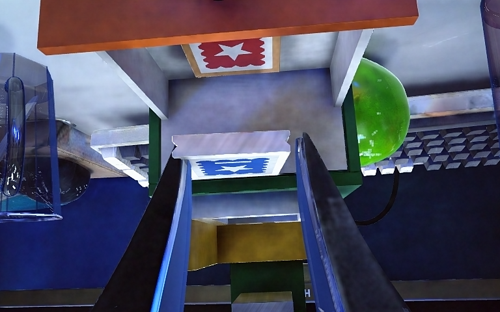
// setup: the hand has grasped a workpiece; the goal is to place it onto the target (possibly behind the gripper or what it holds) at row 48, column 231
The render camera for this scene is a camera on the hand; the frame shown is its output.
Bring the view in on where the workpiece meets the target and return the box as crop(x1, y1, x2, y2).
crop(100, 0, 330, 230)
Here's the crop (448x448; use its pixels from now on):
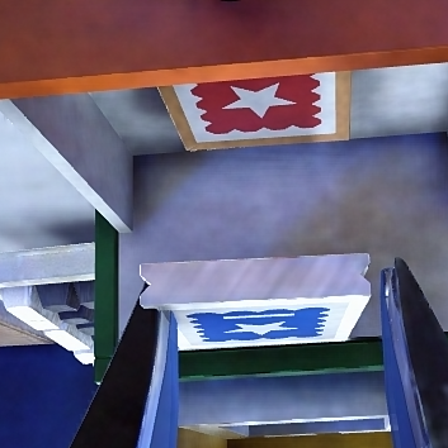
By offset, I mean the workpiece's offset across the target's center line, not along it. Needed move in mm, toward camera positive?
5 mm
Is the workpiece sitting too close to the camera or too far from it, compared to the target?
Too far
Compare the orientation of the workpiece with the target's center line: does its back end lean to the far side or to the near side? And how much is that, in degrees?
1° to the far side
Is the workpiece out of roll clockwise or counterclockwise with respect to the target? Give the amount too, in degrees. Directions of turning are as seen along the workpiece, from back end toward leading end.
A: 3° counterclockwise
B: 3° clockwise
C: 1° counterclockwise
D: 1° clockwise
B
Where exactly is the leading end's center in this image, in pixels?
x=258, y=290
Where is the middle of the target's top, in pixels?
x=255, y=94
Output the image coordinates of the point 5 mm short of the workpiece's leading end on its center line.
x=260, y=320
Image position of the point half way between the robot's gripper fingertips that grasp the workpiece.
x=257, y=282
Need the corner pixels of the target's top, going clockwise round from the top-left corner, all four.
x=129, y=31, x=354, y=16, x=347, y=141, x=183, y=151
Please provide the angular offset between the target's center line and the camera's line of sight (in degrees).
62
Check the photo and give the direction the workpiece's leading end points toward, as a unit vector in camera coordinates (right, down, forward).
[-0.05, -0.98, 0.20]
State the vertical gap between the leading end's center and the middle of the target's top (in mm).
32
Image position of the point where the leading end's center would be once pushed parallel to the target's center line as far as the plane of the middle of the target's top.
x=251, y=108
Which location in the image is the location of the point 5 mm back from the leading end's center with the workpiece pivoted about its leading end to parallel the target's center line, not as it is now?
x=260, y=320
